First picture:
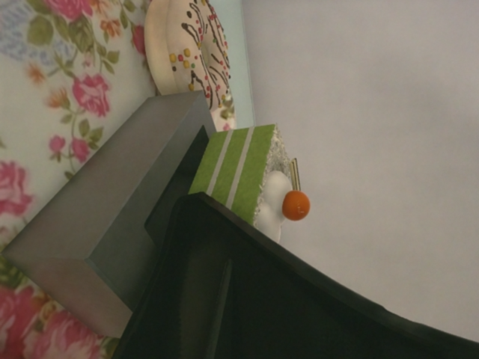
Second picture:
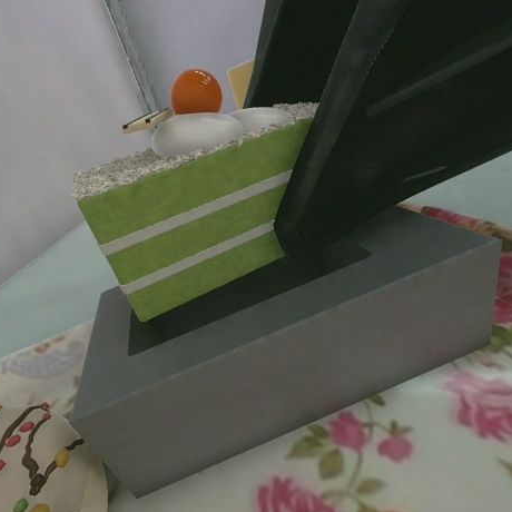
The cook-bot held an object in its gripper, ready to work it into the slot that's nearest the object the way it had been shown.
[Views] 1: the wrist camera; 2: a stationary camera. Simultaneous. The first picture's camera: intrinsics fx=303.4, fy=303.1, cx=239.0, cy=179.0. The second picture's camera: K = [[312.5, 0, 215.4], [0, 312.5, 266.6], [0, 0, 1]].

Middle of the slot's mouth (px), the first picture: [191, 192]
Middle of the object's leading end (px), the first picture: [205, 203]
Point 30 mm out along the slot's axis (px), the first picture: [255, 191]
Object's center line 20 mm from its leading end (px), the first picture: [246, 202]
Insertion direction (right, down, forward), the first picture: [-0.95, 0.03, 0.33]
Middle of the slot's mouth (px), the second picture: [236, 277]
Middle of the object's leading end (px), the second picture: [232, 250]
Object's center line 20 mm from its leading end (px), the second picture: [215, 185]
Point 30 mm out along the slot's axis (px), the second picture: [201, 177]
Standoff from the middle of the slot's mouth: 6 mm
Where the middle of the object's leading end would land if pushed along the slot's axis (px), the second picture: [238, 267]
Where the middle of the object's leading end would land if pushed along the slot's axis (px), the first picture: [193, 203]
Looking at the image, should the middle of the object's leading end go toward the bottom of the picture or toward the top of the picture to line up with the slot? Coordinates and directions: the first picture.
Up
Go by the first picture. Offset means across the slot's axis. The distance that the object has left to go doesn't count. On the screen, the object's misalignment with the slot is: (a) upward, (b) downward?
(b) downward
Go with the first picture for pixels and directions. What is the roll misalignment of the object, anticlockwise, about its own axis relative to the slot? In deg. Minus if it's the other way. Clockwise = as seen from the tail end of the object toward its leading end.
10
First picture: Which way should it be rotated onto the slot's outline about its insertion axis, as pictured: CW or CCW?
CW
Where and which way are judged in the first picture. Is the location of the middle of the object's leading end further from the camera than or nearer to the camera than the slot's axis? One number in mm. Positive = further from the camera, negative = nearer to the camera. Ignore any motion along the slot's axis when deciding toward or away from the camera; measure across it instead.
2
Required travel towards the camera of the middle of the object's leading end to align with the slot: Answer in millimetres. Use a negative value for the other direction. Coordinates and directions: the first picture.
2
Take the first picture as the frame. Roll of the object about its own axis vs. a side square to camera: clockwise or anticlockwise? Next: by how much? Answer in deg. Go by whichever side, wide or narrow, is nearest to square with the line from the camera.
35° clockwise
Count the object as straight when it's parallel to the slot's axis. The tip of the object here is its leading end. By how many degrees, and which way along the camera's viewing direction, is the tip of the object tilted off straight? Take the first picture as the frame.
5° away from the camera
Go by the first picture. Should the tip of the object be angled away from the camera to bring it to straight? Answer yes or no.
no
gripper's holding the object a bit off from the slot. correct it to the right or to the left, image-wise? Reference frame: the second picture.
to the left
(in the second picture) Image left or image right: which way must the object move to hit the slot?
Image left
